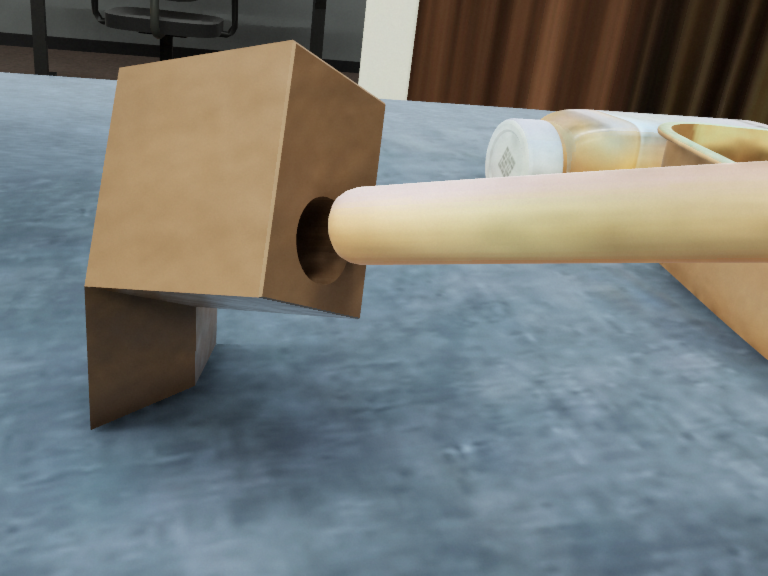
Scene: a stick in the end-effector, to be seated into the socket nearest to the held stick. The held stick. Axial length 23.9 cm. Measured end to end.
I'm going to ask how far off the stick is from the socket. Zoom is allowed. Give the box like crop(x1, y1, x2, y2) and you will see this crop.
crop(270, 90, 610, 430)
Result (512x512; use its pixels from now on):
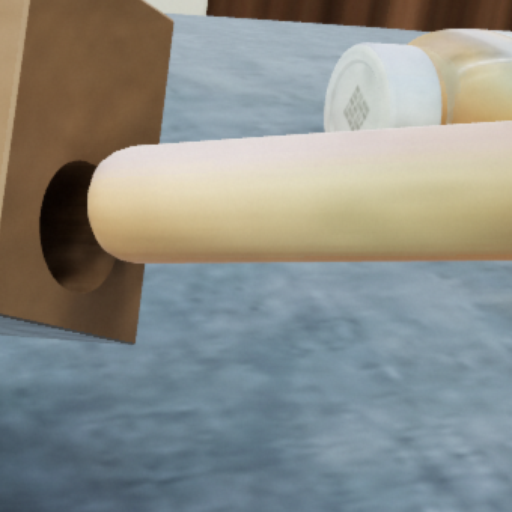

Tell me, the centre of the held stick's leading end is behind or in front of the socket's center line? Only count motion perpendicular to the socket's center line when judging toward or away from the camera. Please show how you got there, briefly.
Leading end at (107, 206), socket at (81, 227)
Gap along the axis ≈ 1.5 mm
Pushed straight in, it lands at (98, 206)
Its miss has a component of 16.3 px away from the viewer
Scale that way ≈ 4.49 px/mm
Offset = 16.3 / 4.49 = 3.6 mm
So: Behind

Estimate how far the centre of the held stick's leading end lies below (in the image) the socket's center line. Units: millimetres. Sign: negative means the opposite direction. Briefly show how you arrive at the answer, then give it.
Leading end at (107, 206), socket at (81, 227)
Gap along the axis ≈ 1.5 mm
Pushed straight in, it lands at (98, 206)
Its miss has a component of 21.2 px toward the top of the picture
Scale that way ≈ 7.66 px/mm
Offset = 21.2 / 7.66 = 2.8 mm
So: -2.8

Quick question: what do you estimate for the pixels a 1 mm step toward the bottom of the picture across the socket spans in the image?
7.7

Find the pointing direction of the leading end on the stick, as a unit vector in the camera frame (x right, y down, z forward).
[-0.85, -0.02, 0.52]

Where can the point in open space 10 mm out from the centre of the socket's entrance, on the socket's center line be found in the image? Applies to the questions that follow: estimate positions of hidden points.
(146, 228)

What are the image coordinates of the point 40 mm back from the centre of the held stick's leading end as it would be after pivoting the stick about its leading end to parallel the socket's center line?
(397, 206)
